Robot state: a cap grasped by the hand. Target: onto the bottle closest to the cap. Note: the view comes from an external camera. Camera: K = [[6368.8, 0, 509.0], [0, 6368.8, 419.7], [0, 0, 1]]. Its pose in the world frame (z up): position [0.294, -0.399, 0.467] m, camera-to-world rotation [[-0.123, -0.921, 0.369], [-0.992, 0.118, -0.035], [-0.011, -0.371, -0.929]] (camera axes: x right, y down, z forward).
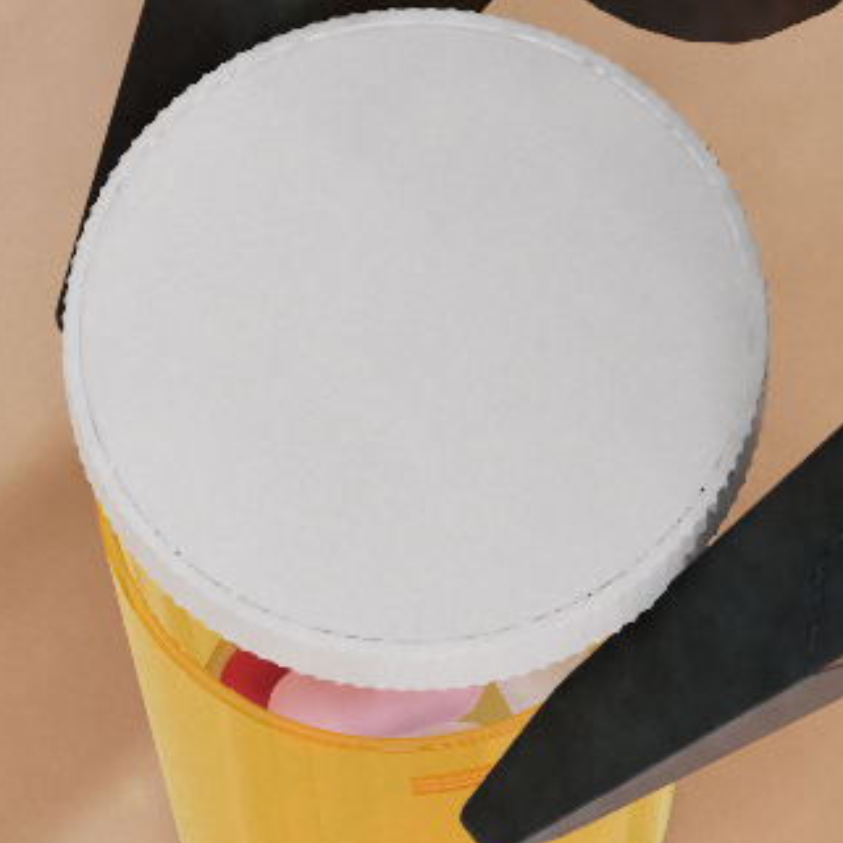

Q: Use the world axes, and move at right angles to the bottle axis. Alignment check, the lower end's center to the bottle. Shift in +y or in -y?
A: +y
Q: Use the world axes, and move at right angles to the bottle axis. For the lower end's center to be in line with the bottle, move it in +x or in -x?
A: -x
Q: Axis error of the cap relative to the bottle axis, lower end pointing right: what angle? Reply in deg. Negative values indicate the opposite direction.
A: 0
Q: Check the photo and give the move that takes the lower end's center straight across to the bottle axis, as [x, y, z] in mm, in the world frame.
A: [-0.7, 1.8, 0.0]
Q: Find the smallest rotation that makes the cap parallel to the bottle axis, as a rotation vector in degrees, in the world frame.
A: [0, 0, 0]
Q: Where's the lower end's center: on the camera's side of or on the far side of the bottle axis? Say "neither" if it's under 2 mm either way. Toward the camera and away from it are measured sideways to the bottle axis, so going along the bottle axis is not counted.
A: neither
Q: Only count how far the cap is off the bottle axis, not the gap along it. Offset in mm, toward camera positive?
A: -0.8 mm
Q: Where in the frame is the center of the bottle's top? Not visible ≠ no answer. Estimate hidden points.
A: (399, 461)
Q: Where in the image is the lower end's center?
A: (418, 362)
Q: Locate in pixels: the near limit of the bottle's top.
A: (419, 753)
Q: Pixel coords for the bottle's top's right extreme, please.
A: (706, 439)
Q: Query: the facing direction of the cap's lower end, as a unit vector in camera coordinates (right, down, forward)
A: [0.02, 0.37, 0.93]
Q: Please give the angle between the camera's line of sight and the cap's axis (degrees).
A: 23
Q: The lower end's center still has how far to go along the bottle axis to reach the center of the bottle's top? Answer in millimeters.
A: 15.4 mm
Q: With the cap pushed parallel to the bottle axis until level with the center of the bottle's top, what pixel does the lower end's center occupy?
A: (424, 448)
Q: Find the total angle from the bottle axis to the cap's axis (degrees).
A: 0
